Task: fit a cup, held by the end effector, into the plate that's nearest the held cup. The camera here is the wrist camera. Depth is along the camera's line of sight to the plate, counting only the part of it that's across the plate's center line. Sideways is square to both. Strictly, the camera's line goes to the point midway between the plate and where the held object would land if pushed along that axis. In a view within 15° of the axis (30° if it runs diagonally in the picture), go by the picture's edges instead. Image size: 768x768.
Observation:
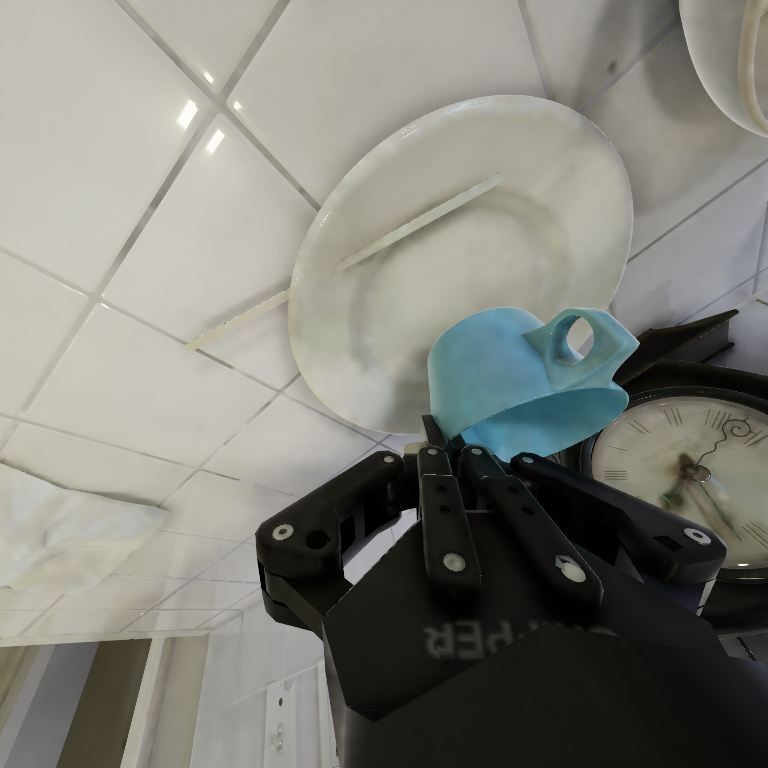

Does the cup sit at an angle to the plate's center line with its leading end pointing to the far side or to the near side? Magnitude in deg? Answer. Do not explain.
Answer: Near side, 9°
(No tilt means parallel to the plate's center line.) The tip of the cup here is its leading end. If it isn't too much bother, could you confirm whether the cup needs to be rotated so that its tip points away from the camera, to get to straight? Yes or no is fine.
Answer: Yes
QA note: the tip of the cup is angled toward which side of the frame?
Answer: Right
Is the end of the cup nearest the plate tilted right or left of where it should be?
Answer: right
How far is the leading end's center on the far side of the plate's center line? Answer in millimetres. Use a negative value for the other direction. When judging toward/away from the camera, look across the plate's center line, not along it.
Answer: 13.9
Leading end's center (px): [480, 347]
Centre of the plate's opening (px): [465, 328]
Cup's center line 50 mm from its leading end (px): [513, 416]
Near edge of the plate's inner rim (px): [359, 192]
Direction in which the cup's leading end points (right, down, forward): [-0.19, -0.81, 0.55]
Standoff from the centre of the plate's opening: 8.1 mm
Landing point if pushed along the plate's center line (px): [474, 340]
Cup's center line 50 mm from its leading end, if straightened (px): [524, 403]
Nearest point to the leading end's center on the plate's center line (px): [470, 335]
